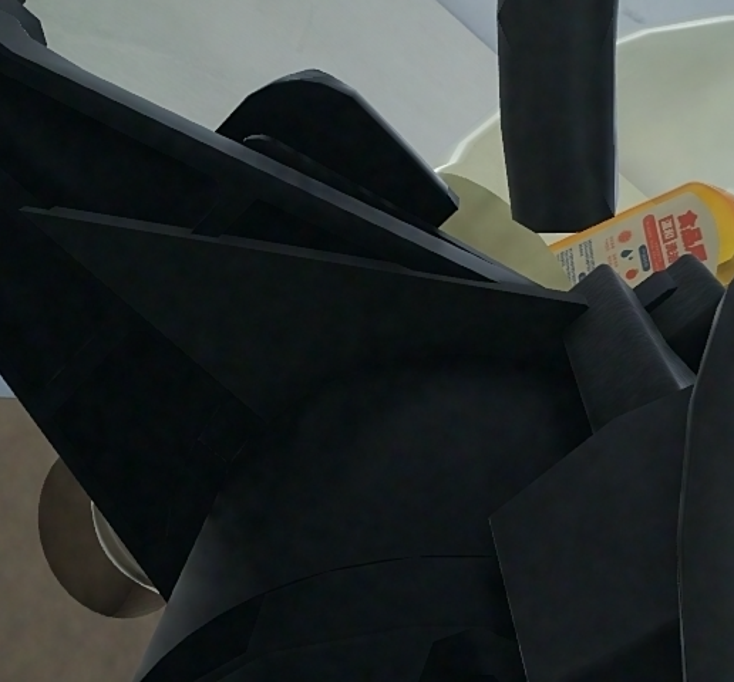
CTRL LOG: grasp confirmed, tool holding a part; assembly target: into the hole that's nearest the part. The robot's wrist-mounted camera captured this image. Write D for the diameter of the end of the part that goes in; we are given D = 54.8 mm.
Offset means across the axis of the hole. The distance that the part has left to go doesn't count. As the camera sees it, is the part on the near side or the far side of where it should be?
the far side
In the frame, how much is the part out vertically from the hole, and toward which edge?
2 mm, toward the bottom edge
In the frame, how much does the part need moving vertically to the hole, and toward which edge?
2 mm, toward the top edge
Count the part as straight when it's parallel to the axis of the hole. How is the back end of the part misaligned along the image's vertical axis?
Tilted up
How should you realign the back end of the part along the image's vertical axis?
Tilt it down
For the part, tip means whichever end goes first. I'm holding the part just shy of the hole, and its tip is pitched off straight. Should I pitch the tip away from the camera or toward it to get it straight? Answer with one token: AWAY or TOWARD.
TOWARD
